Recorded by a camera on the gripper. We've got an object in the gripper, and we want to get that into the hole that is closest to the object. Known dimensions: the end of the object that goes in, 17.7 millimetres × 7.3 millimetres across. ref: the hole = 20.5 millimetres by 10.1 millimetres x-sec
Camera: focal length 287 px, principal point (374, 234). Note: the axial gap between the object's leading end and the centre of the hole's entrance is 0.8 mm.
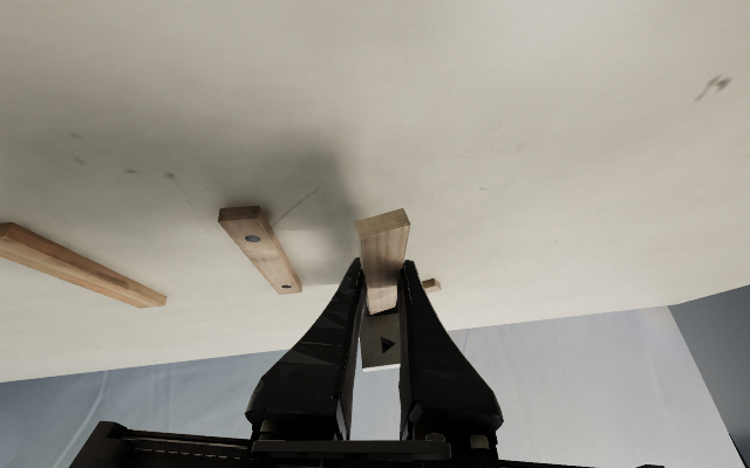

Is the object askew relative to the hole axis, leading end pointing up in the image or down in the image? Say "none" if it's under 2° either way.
none
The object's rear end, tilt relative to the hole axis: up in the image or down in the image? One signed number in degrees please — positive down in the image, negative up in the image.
0.1
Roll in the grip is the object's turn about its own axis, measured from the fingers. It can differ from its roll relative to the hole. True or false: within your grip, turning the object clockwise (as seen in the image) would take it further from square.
False
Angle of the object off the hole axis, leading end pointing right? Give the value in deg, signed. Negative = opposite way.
1.0
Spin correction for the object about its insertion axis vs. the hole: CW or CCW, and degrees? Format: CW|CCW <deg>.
CW 11.4
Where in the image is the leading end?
(381, 305)
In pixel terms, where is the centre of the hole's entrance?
(381, 306)
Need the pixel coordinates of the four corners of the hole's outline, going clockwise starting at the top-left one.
(365, 300), (395, 296), (398, 311), (367, 315)
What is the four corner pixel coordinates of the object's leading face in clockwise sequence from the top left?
(366, 304), (391, 296), (395, 306), (370, 315)
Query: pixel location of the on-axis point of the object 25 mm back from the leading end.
(381, 295)
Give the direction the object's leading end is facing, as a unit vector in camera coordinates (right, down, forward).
[0.01, 0.47, 0.88]
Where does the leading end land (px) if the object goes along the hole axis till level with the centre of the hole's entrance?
(381, 306)
